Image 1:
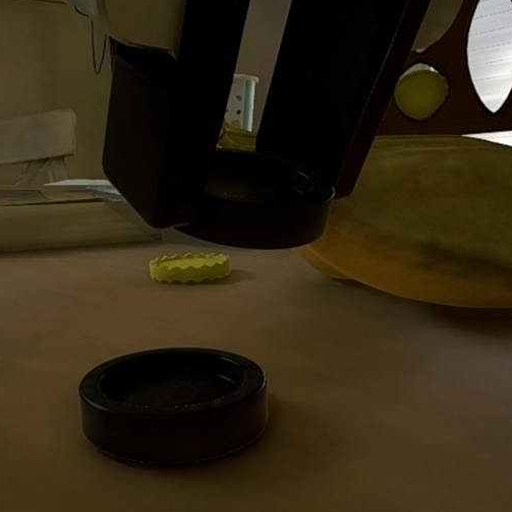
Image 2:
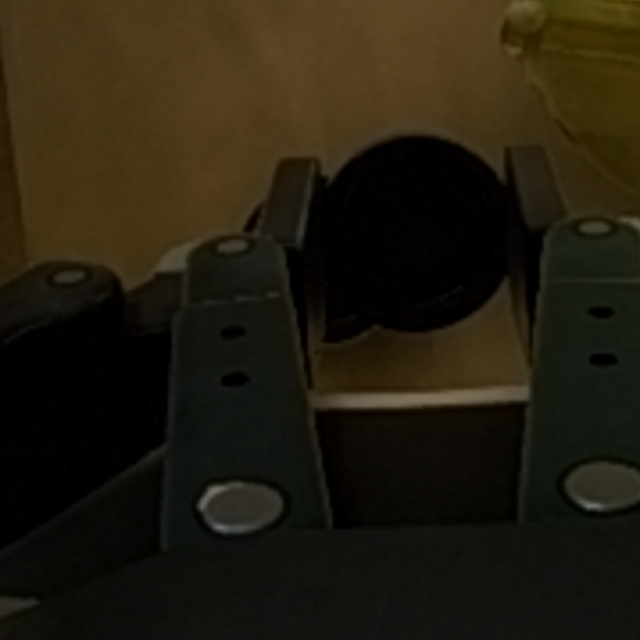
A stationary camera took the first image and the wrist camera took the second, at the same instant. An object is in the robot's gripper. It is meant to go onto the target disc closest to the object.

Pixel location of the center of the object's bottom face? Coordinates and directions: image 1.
[234, 212]
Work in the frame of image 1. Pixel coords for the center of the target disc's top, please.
[171, 375]
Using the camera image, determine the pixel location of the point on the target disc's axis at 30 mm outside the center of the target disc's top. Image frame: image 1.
[158, 198]
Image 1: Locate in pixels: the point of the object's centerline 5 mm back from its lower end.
[239, 185]
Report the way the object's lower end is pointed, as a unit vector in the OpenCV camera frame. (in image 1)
[-0.10, 0.89, 0.45]
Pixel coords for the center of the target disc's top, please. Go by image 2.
[321, 259]
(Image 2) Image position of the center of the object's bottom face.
[414, 226]
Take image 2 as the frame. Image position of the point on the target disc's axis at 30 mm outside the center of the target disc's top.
[310, 238]
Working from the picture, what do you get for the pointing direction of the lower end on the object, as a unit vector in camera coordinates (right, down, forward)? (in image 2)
[-0.06, -0.19, 0.98]
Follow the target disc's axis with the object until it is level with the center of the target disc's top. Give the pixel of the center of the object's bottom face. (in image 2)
[410, 246]
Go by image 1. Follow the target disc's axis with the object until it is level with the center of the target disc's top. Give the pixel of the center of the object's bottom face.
[241, 351]
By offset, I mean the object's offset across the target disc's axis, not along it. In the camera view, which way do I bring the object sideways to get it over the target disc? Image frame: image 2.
To the left
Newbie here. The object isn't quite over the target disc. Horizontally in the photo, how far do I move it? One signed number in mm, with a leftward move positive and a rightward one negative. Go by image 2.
+16.4 mm
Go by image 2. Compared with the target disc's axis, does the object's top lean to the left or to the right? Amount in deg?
1° right
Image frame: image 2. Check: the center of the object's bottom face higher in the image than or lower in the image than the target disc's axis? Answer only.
higher
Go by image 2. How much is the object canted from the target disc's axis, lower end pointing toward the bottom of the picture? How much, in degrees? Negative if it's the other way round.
-21
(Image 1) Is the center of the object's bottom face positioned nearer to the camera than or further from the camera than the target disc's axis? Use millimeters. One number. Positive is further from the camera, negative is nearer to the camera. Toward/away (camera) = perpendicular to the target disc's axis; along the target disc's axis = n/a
10.8
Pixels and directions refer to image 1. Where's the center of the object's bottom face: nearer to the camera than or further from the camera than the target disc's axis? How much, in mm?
10.8 mm further
